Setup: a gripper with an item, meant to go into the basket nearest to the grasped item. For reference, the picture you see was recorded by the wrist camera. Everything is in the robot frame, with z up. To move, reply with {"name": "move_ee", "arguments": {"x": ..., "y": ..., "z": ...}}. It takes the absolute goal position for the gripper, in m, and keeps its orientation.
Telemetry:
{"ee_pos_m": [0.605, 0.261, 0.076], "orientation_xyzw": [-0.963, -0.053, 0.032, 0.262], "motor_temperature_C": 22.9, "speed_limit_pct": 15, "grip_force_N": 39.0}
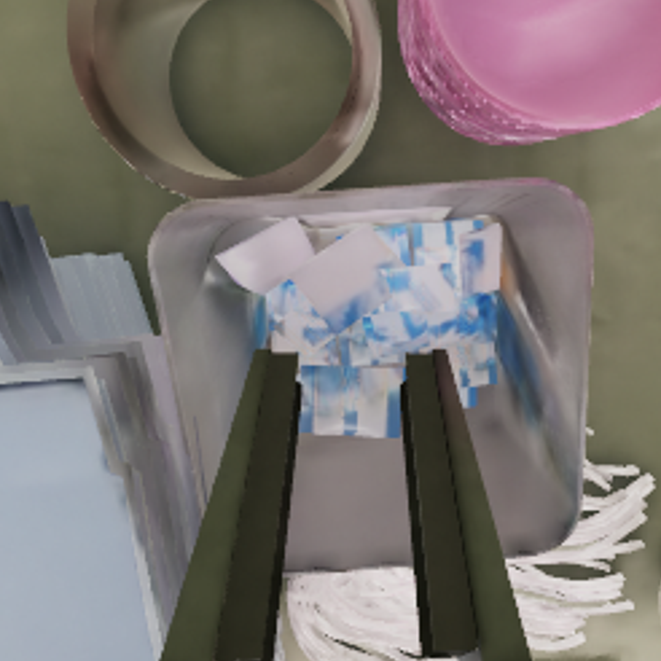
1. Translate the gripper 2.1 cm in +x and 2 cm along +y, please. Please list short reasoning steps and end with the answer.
Now at [0.605, 0.261, 0.076]
Move by [0.021, 0.020, 0.000]
x: 0.605 + 0.021 = 0.626
y: 0.261 + 0.020 = 0.281
z: 0.076 + 0.000 = 0.076
=> {"name": "move_ee", "arguments": {"x": 0.626, "y": 0.281, "z": 0.076}}
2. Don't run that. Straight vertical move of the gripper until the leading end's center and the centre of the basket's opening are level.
{"name": "move_ee", "arguments": {"x": 0.605, "y": 0.261, "z": 0.072}}
